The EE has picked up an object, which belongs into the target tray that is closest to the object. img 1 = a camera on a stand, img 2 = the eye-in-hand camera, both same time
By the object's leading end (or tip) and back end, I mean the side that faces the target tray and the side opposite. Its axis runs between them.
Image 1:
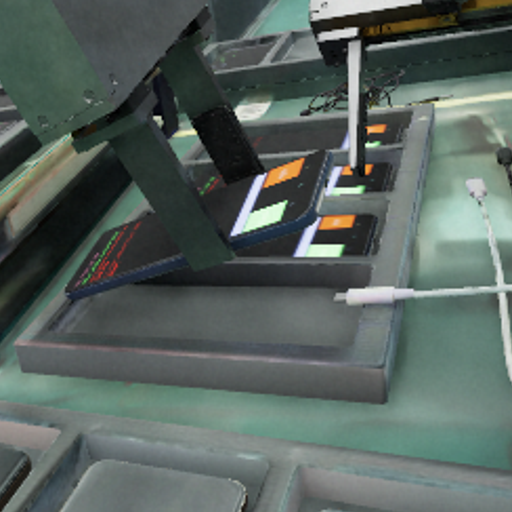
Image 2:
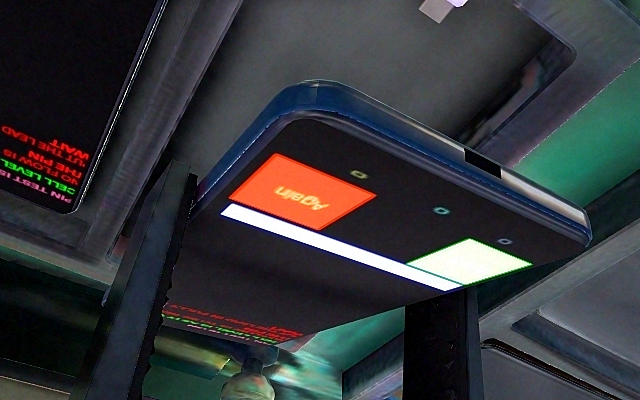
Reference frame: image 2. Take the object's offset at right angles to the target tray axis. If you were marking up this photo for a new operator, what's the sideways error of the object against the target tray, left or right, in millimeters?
Left, 2.4 mm

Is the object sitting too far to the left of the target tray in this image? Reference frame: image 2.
Yes

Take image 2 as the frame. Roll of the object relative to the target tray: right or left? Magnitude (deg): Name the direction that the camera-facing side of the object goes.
1° right

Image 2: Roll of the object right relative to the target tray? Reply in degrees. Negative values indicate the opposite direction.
1

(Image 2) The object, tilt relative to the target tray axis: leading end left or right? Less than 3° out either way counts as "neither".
neither

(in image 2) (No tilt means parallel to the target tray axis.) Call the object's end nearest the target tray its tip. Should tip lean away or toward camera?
away

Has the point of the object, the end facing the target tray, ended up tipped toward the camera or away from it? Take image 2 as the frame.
Toward the camera

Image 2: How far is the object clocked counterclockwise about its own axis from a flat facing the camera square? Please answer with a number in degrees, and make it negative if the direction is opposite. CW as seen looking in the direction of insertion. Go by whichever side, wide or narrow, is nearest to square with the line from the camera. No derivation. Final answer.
-24
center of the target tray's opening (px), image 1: [206, 298]
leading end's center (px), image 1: [194, 236]
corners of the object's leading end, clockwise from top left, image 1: [108, 242], [337, 158], [317, 228], [67, 305]
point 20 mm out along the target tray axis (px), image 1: [201, 268]
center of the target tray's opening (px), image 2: [295, 178]
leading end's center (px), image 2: [277, 261]
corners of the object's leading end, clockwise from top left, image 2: [307, 56], [599, 209], [267, 329], [105, 289]
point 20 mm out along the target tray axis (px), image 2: [290, 216]
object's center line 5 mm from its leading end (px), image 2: [275, 277]
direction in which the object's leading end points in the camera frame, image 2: [0.10, -0.87, 0.48]
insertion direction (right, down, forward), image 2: [0.04, -0.67, 0.74]
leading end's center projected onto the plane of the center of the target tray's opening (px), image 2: [288, 178]
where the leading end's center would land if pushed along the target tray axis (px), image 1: [204, 296]

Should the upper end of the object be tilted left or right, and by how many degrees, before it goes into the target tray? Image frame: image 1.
Right, 20 degrees
